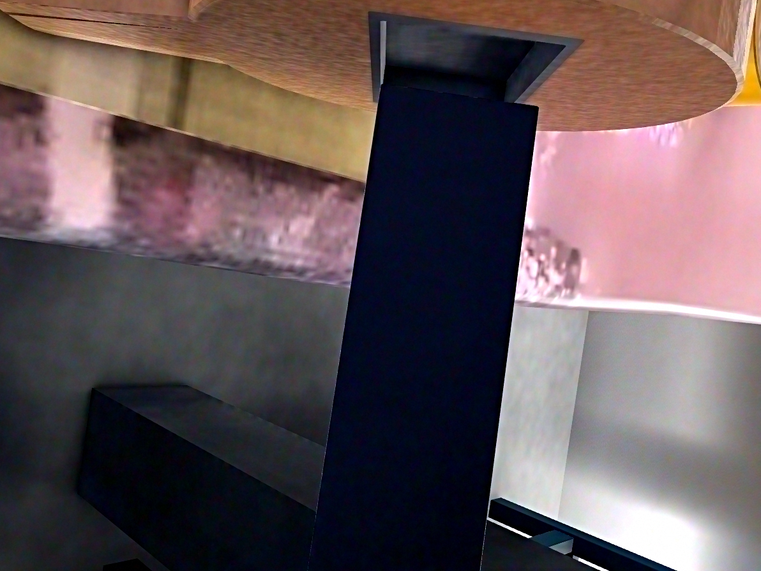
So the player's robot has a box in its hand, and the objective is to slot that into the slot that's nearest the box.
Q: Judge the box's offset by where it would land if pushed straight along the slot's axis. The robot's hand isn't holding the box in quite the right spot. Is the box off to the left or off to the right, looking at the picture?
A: It's off to the left.

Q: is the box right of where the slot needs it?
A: no

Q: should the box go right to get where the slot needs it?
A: yes

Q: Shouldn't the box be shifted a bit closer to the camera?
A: Yes

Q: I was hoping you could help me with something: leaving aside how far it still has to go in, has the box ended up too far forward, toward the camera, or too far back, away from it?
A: back

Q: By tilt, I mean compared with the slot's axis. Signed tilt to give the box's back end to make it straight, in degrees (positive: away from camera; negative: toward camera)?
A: +7°

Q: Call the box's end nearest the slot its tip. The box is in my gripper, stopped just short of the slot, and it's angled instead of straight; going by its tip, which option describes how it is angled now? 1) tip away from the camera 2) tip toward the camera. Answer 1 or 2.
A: 1

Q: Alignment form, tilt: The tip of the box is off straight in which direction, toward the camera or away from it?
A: The tip is off straight by 7° away from the camera.
